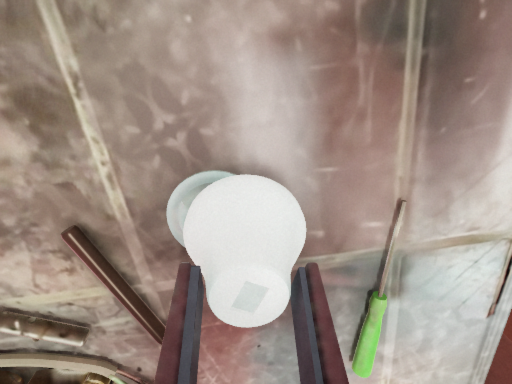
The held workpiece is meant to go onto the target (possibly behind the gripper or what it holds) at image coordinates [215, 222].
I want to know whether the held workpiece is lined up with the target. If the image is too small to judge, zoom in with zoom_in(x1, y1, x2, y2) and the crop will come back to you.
zoom_in(160, 100, 360, 300)
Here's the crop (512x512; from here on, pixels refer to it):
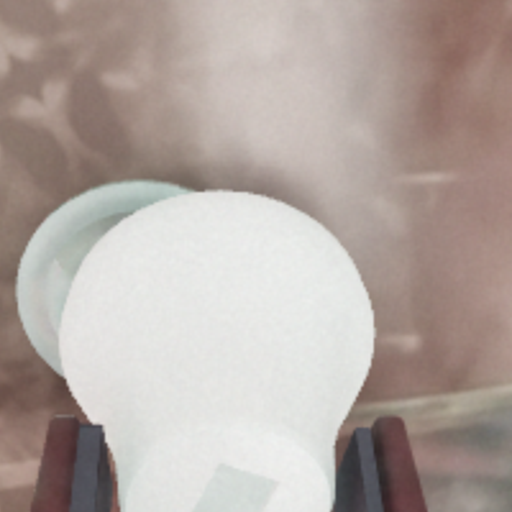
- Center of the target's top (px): [142, 313]
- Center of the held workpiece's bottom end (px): [217, 326]
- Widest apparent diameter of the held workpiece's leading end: 297 px
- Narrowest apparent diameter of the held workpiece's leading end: 253 px
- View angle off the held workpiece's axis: 32 deg
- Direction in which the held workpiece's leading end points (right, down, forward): [-0.07, -0.42, 0.91]
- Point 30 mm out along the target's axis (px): [128, 407]
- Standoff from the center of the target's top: 2.6 mm
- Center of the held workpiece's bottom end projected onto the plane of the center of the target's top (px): [217, 319]
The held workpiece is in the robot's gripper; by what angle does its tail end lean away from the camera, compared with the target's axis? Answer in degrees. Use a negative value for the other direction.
1
